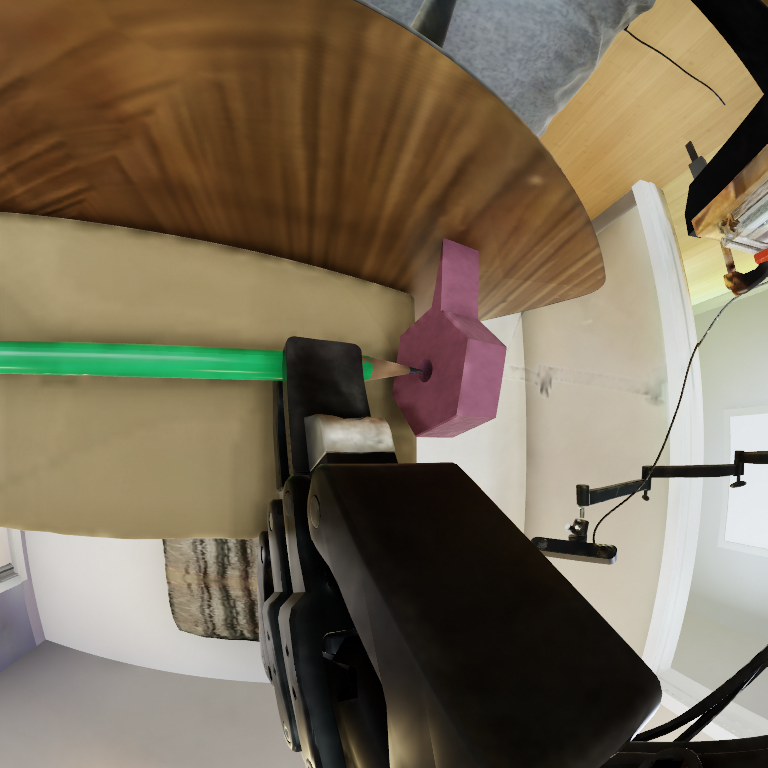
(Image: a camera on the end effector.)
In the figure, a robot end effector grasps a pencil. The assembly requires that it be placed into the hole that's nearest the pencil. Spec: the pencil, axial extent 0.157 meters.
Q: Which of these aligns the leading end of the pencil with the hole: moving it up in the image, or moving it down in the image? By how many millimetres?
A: up, 0.3 mm
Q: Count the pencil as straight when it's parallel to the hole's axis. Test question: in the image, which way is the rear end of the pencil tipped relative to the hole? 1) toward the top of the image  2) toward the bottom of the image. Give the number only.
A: 2
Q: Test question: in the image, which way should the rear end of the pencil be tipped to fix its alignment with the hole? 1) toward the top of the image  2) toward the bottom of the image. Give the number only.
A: 1
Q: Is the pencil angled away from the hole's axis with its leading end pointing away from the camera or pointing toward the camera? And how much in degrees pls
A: away, 2 degrees
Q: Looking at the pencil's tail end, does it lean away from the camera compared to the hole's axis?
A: no
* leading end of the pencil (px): [422, 371]
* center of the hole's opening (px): [425, 370]
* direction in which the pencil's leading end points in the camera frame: [0.86, 0.02, 0.51]
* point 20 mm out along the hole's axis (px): [373, 363]
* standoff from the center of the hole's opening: 1.4 mm
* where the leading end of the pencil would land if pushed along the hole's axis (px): [425, 371]
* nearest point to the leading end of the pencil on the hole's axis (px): [421, 370]
